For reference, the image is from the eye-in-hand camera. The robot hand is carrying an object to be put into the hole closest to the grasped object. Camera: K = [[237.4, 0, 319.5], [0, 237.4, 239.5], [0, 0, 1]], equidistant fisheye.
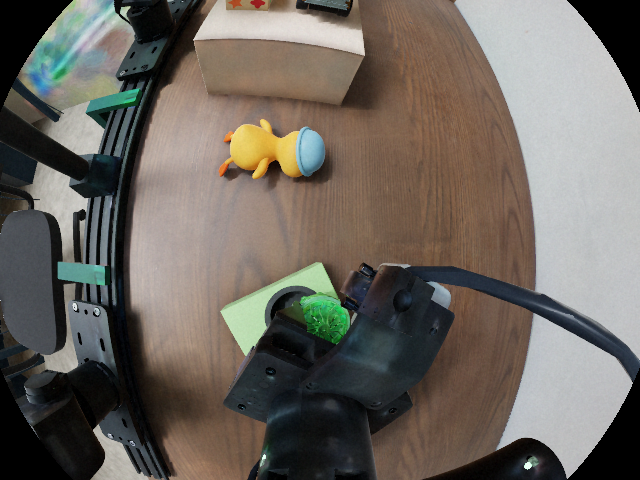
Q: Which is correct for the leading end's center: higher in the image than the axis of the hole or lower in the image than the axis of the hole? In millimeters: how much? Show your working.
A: Leading end at (317, 317), hole at (296, 316)
Gap along the axis ≈ 17.5 mm
Pushed straight in, it lands at (314, 313)
Its miss has a component of 3.0 px toward the top of the picture
Scale that way ≈ 0.95 px/mm
Offset = 3.0 / 0.95 = 3.2 mm
Answer: higher, 3.2 mm
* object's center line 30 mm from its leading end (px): (323, 328)
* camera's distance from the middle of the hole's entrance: 24.2 cm
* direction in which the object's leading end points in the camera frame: [-0.16, 0.00, 0.99]
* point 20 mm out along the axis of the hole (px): (298, 321)
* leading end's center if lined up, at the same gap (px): (298, 321)
